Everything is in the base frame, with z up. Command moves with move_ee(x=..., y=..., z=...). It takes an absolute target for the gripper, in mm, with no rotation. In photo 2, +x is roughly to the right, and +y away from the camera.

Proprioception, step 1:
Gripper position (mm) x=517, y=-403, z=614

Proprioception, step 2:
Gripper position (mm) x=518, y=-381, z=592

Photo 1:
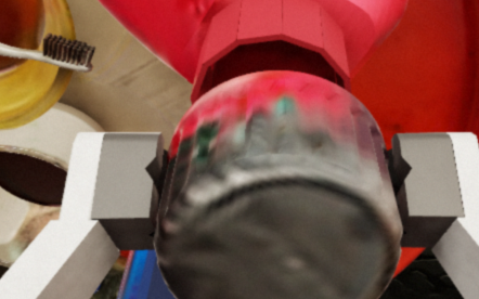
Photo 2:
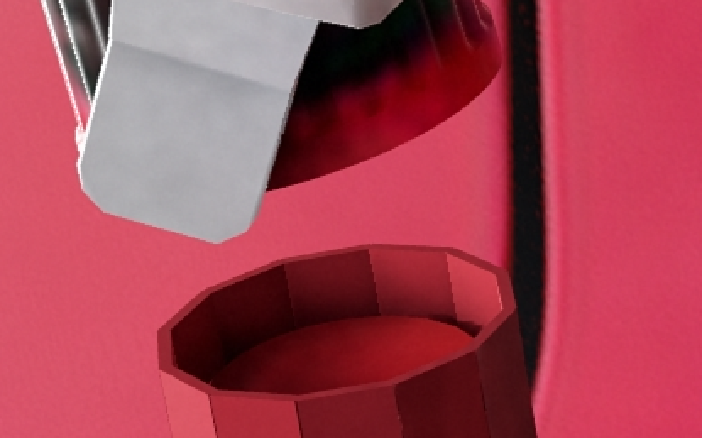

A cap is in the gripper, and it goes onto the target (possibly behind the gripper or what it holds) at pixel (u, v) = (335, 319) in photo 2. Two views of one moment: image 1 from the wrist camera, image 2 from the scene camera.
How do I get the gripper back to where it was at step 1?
move_ee(x=517, y=-403, z=614)
